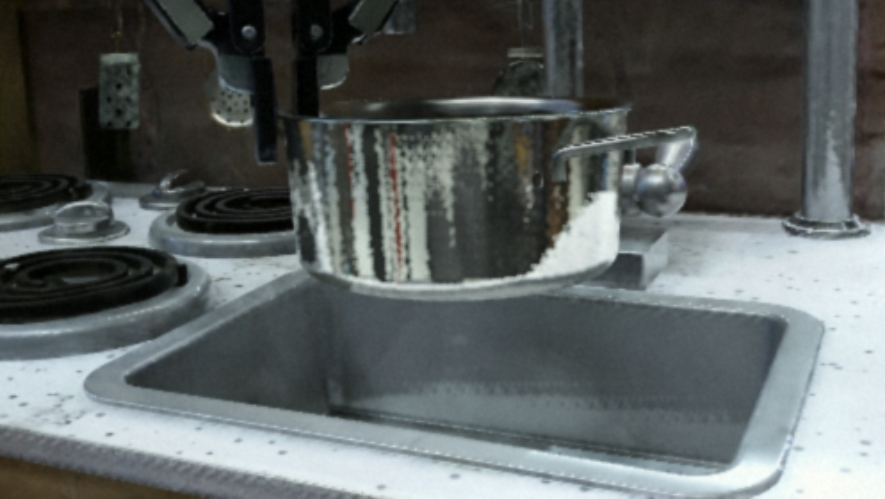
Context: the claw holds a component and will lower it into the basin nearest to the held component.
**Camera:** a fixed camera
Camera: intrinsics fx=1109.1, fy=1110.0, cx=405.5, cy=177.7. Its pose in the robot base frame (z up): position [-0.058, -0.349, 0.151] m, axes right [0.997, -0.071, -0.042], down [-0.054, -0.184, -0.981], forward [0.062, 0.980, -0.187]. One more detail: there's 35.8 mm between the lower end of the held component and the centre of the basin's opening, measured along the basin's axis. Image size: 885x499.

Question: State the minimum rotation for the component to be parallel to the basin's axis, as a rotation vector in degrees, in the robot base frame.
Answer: [4, -1, 0]
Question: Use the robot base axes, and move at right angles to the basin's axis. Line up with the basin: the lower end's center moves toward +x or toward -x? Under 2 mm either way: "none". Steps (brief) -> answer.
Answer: Move to the right ≈ 2.6 mm, along [0.99, -0.11, 0.00]
Move further from the camera ≈ 16.1 mm, along [0.11, 0.99, 0.00]
x: 2.6 × 0.99 + 16.1 × 0.11 = 4.3 mm
So: +x
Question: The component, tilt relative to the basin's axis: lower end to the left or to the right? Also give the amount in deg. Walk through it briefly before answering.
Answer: Lower end at (457, 271)
50 mm back along its center line: (454, 138)
If it were straight, that would be at (453, 139)
The difference has a component of 1.6 px to the right
At about 2.72 px/mm, that's 1.6 / 2.72 = 0.6 mm
Its rear end leans asin(0.6 / 50) = 1° that way, so its lower end points to the left
So: left, 1°
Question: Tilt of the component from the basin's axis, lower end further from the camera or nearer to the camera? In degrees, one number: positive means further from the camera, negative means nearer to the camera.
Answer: -4
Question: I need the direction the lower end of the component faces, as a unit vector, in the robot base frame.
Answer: [-0.02, -0.06, -1.00]
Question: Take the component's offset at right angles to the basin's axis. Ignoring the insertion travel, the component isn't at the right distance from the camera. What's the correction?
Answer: Move it farther from the camera.
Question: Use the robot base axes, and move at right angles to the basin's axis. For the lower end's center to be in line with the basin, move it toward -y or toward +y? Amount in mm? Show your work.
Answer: Move to the right ≈ 2.6 mm, along [0.99, -0.11, 0.00]
Move further from the camera ≈ 16.1 mm, along [0.11, 0.99, 0.00]
y: 2.6 × -0.11 + 16.1 × 0.99 = 15.7 mm
So: +y, 15.7 mm
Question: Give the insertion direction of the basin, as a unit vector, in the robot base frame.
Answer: [0.00, 0.00, -1.00]
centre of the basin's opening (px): (467, 348)
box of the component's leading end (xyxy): [318, 245, 599, 304]
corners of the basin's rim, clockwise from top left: (106, 384), (317, 272), (792, 315), (728, 479)
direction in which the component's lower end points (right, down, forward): [0.03, 0.99, 0.12]
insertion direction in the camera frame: [0.04, 0.98, 0.19]
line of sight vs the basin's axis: 70°
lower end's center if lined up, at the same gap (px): (464, 260)
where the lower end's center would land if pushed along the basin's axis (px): (460, 362)
